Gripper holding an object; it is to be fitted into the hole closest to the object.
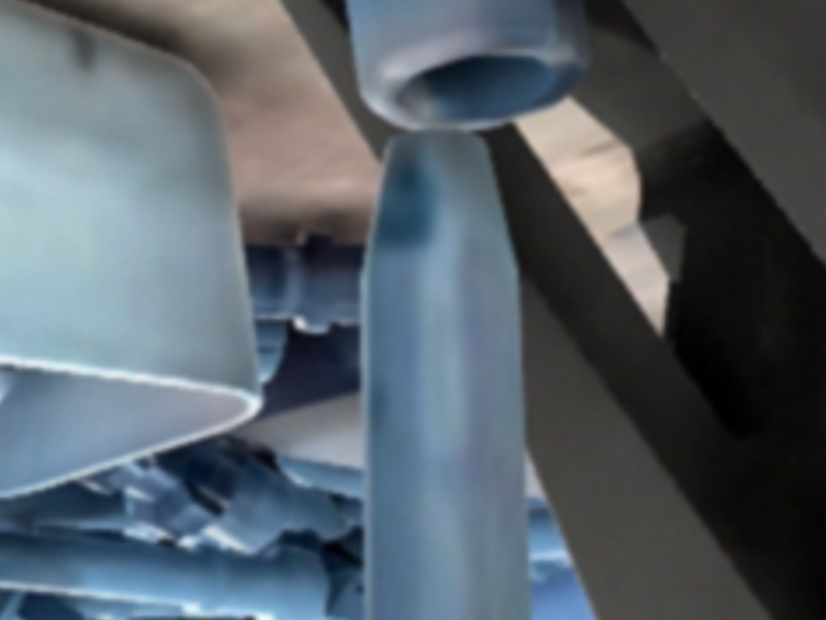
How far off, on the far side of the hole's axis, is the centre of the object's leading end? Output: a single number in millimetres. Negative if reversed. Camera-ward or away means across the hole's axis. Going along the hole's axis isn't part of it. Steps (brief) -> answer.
Leading end at (435,146), hole at (477,88)
Gap along the axis ≈ 2.2 mm
Pushed straight in, it lands at (431,116)
Its miss has a component of 20.7 px farther from the camera
Scale that way ≈ 5.79 px/mm
Offset = 20.7 / 5.79 = 3.6 mm
Final answer: 3.6
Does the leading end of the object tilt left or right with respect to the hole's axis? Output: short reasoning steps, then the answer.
Leading end at (435,146)
20 mm back along its center line: (443,438)
If it were straight, that would be at (478,436)
The difference has a component of 34.6 px left
At about 15.45 px/mm, that's 34.6 / 15.45 = 2.2 mm
Its back end leans asin(2.2 / 20) = 6° that way, so its leading end points right
Final answer: right
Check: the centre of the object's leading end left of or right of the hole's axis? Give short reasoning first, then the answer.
Leading end at (435,146), hole at (477,88)
Gap along the axis ≈ 2.2 mm
Pushed straight in, it lands at (431,116)
Its miss has a component of 49.5 px left
Scale that way ≈ 15.11 px/mm
Offset = 49.5 / 15.11 = 3.3 mm
Final answer: left
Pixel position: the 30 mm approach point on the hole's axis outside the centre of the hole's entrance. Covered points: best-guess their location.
(546,538)
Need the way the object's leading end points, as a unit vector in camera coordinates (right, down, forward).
[-0.03, -0.98, 0.21]
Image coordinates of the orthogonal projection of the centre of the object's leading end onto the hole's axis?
(481,119)
